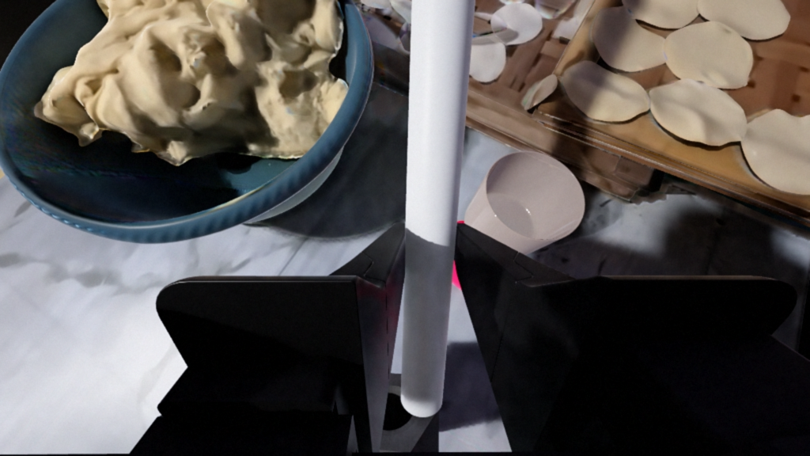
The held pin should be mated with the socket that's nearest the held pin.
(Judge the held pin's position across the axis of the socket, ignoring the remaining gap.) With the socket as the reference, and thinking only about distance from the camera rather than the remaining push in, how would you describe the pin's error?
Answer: Further from the camera than the target

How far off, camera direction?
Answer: 2 mm too far from the camera.

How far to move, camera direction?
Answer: 2 mm toward the camera.

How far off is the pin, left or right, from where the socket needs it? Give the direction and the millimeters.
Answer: 15 mm right

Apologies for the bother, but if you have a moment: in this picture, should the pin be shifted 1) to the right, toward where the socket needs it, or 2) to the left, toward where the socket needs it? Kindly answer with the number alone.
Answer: 2

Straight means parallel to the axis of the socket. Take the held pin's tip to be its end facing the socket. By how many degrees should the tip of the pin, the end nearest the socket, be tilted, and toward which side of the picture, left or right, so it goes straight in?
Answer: 3° to the right
